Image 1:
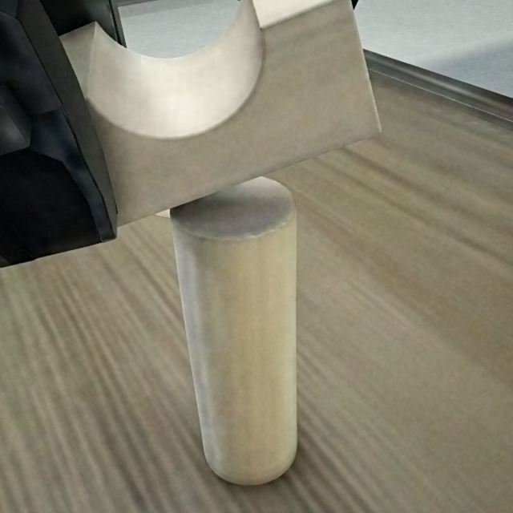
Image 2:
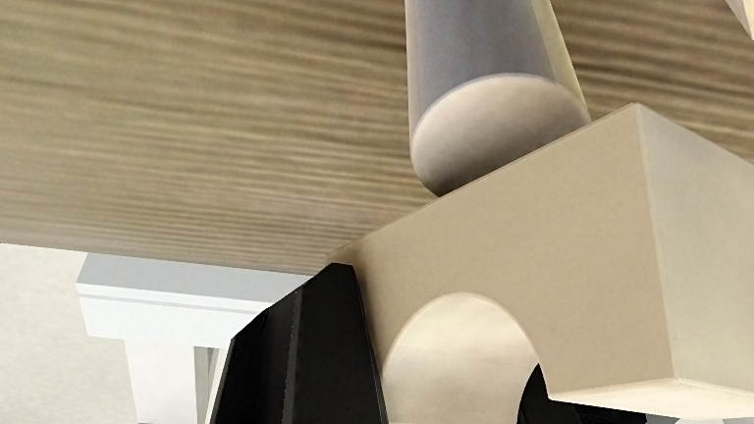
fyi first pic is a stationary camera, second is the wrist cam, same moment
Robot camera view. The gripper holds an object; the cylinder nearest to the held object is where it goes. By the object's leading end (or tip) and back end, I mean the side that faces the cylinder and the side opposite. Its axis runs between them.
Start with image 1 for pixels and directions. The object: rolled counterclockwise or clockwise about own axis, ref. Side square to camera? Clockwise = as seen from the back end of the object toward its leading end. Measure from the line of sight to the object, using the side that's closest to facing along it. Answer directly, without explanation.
clockwise
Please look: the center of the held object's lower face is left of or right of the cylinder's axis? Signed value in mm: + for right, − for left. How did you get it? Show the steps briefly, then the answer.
Leading end at (226, 143), cylinder at (232, 201)
Gap along the axis ≈ 14.9 mm
Pushed straight on, it lands at (231, 202)
Its miss has a component of 1.1 px left
Scale that way ≈ 4.31 px/mm
Offset = 1.1 / 4.31 = 0.3 mm
Final answer: -0.3
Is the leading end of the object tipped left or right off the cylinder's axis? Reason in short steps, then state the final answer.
Leading end at (226, 143)
20 mm back along its center line: (188, 65)
If it were straight, that would be at (218, 49)
The difference has a component of 30.7 px left
At about 5.14 px/mm, that's 30.7 / 5.14 = 6.0 mm
Its back end leans asin(6.0 / 20) = 17° that way, so its leading end points right
Final answer: right
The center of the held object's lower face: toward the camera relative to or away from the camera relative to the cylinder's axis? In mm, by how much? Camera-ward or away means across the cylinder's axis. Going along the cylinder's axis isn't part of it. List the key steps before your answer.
Image 1: leading end at (226, 143), cylinder at (232, 201)
Image 2: leading end at (514, 219), cylinder at (501, 152)
Let g be the gap along the axis, d the offset away from image 1's camera, and s the offset to the right in image 1
s ≈ -0.3 mm
In image 1 it looks 12.6 mm out along the axis: 0.87 g + 0.5 d = 12.6
In image 2 it looks 10.3 mm out along the axis: 0.66 g - 0.59 d - 0.46 s = 10.3
Solving: g = 14.8 mm, d = -0.6 mm
Final answer: toward, 0.6 mm
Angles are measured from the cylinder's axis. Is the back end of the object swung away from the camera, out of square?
No
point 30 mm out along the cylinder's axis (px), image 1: (221, 73)
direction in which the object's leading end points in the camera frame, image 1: [0.32, 0.60, 0.73]
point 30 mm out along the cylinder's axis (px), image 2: (528, 298)
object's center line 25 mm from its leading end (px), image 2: (527, 390)
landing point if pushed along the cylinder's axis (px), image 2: (502, 154)
